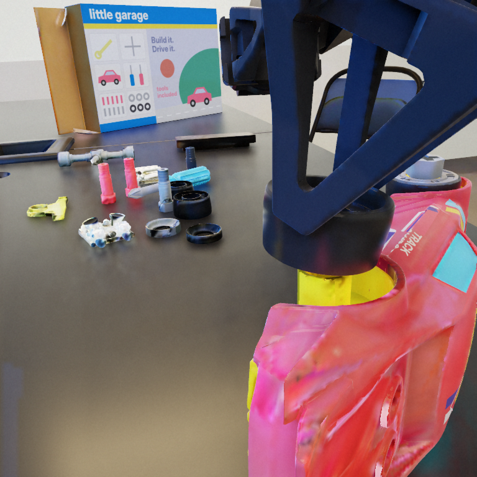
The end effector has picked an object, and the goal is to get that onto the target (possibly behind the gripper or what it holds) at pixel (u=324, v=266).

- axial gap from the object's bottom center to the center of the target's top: 4 mm
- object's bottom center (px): (319, 248)
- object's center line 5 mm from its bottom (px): (321, 237)
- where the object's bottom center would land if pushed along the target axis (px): (319, 259)

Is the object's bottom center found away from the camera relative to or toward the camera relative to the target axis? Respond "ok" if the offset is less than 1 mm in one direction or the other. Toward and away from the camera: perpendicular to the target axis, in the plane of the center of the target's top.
away
